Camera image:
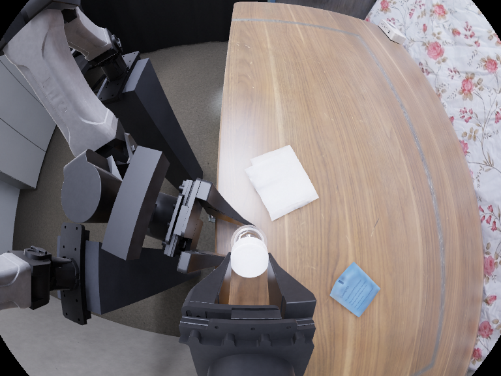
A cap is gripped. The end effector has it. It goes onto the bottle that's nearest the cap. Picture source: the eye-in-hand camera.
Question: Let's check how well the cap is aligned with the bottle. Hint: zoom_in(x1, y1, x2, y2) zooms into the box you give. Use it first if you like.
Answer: zoom_in(210, 210, 310, 310)
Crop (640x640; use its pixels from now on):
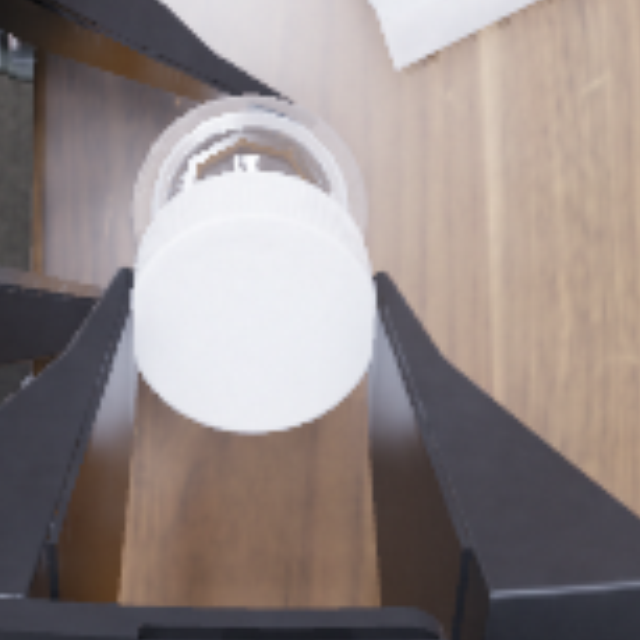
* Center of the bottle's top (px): [251, 204]
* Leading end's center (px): [252, 278]
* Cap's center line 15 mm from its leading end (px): [253, 320]
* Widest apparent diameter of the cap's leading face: 234 px
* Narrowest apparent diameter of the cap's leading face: 207 px
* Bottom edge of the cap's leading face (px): [252, 378]
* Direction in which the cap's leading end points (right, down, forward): [-0.01, -0.11, 0.99]
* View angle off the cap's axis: 25.1 degrees

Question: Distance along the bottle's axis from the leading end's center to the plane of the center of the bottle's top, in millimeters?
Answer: Can't tell exactly from nearly end-on: probably 1 to 24 mm. A side view would settle it.
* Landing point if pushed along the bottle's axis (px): [251, 276]

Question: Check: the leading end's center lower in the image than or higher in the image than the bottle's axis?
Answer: Lower

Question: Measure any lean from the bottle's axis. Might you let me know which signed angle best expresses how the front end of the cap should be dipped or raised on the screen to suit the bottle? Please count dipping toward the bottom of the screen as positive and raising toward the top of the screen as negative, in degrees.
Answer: +24.4°
